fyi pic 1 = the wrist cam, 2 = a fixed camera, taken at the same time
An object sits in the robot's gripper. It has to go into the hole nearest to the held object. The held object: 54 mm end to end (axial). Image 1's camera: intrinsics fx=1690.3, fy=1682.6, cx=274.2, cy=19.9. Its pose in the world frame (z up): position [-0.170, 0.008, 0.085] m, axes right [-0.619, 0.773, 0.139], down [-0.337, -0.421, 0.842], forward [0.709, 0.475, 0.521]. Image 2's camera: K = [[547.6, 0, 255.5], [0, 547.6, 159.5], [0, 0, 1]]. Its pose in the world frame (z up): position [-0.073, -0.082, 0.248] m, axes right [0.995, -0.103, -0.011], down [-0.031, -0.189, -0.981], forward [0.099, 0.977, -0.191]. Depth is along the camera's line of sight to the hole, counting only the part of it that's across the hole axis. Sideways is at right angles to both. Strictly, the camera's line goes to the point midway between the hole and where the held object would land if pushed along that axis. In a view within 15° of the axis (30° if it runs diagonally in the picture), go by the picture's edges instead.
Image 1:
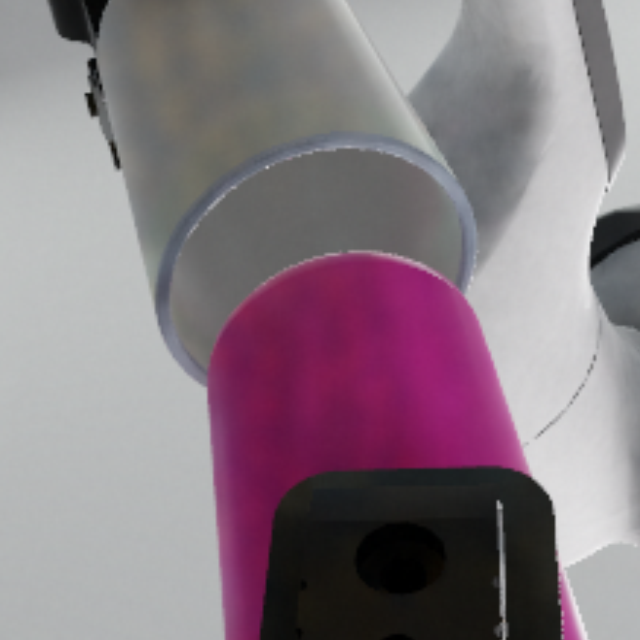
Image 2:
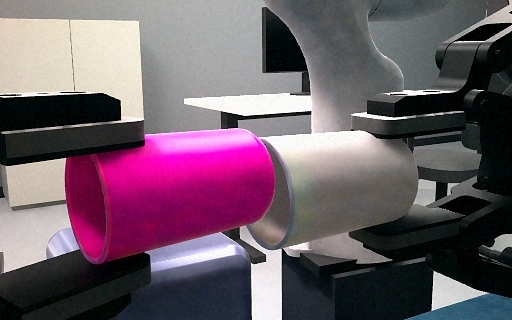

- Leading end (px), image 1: (340, 343)
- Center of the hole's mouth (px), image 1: (321, 279)
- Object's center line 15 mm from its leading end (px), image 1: (368, 442)
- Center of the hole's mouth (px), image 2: (261, 194)
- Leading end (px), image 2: (251, 174)
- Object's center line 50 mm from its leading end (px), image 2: (95, 200)
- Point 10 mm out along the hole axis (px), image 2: (233, 198)
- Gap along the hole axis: 3 mm
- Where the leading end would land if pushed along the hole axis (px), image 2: (260, 173)
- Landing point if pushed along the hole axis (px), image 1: (332, 324)

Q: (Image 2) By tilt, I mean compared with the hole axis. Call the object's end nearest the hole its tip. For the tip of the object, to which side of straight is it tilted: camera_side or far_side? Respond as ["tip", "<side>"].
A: ["tip", "far_side"]

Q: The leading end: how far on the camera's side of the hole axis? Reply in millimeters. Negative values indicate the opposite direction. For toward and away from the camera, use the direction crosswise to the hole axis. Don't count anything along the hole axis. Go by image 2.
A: 1

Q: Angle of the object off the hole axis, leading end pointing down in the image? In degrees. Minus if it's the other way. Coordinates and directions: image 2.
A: -1
